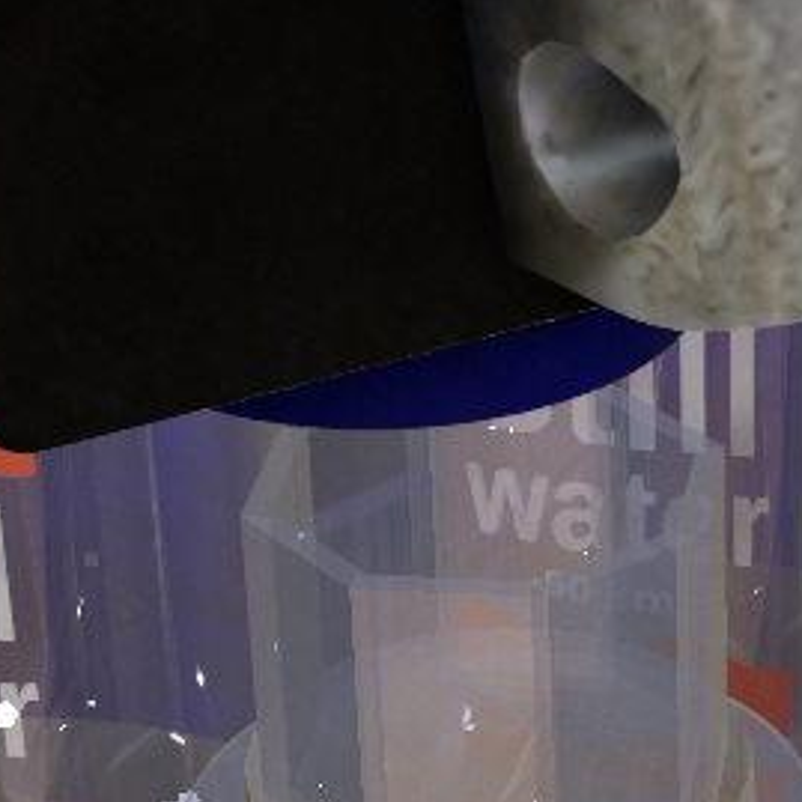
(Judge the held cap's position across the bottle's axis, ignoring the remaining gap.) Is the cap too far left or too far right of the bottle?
left

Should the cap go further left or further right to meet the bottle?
right

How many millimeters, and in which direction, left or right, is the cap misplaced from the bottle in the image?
3.8 mm, left
